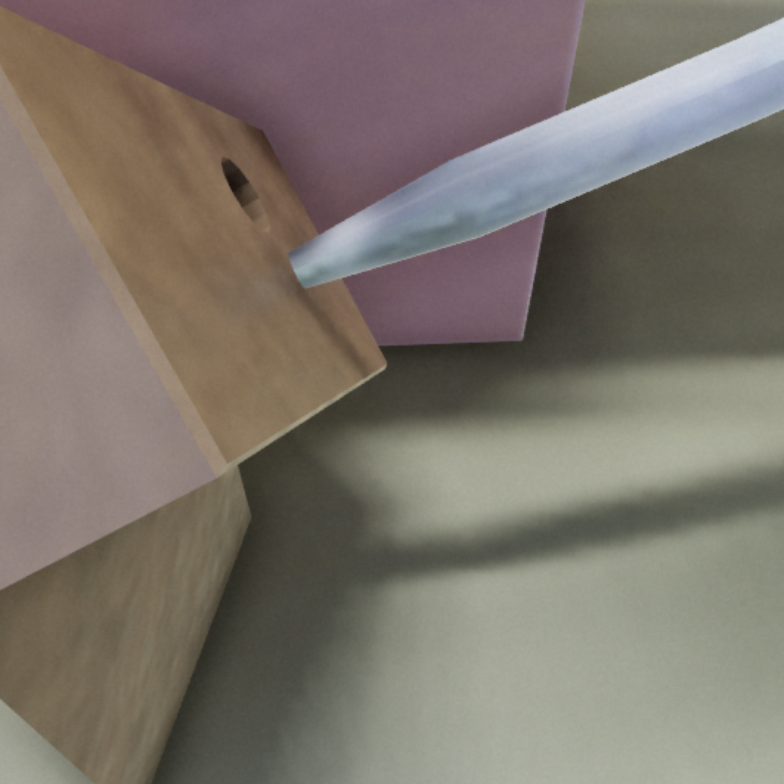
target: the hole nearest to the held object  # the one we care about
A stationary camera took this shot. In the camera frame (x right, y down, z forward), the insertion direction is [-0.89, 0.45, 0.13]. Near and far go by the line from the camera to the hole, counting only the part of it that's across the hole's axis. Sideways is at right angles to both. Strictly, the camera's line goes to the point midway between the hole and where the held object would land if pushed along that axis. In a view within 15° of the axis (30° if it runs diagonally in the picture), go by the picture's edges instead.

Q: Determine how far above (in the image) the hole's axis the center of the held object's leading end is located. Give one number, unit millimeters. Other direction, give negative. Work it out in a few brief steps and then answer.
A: Leading end at (296, 271), hole at (246, 195)
Gap along the axis ≈ 1.1 mm
Pushed straight in, it lands at (285, 277)
Its miss has a component of 91.0 px down in the image
Scale that way ≈ 12.68 px/mm
Offset = 91.0 / 12.68 = 7.2 mm
Final answer: -7.2
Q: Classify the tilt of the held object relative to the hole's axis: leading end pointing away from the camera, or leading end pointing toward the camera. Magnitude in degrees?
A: Toward, 5°
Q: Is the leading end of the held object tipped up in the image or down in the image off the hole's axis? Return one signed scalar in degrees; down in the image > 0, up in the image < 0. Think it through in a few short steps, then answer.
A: Leading end at (296, 271)
30 mm back along its center line: (633, 122)
If it were straight, that would be at (628, 90)
The difference has a component of 33.1 px down in the image
At about 12.94 px/mm, that's 33.1 / 12.94 = 2.6 mm
Its back end leans asin(2.6 / 30) = 5° that way, so its leading end points up in the image
Final answer: -5
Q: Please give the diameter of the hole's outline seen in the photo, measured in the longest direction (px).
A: 88 px
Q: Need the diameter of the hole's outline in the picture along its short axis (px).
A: 20 px
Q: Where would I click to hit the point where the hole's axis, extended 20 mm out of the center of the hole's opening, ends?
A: (459, 75)
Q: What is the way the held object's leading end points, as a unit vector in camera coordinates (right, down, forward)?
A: [-0.92, 0.40, 0.02]
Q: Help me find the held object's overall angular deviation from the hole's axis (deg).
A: 7°
